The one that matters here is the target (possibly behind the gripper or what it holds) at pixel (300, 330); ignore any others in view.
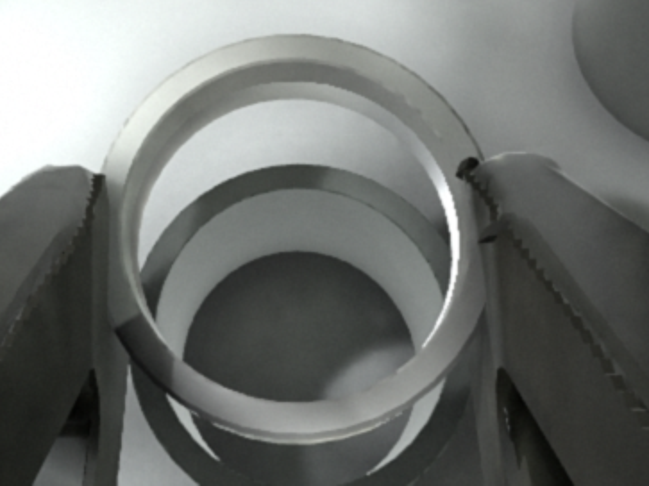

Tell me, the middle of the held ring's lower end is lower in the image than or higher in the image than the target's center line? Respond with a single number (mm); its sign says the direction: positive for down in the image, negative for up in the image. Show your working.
Lower end at (293,246), target at (300,330)
Gap along the axis ≈ 6.2 mm
Pushed straight on, it lands at (293,265)
Its miss has a component of 64.7 px up in the image
Scale that way ≈ 13.46 px/mm
Offset = 64.7 / 13.46 = 4.8 mm
Final answer: -4.8
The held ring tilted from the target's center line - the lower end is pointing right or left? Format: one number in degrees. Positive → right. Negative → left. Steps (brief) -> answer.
Lower end at (293,246)
10 mm back along its center line: (292,213)
If it were straight, that would be at (293,209)
The difference has a component of 1.7 px left
At about 16.23 px/mm, that's 1.7 / 16.23 = 0.1 mm
Its top leans asin(0.1 / 10) = 1° that way, so its lower end points right
Final answer: +1
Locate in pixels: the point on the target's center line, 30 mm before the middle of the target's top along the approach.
(306,231)
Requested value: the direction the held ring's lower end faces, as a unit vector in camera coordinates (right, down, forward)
[0.07, 0.37, 0.92]
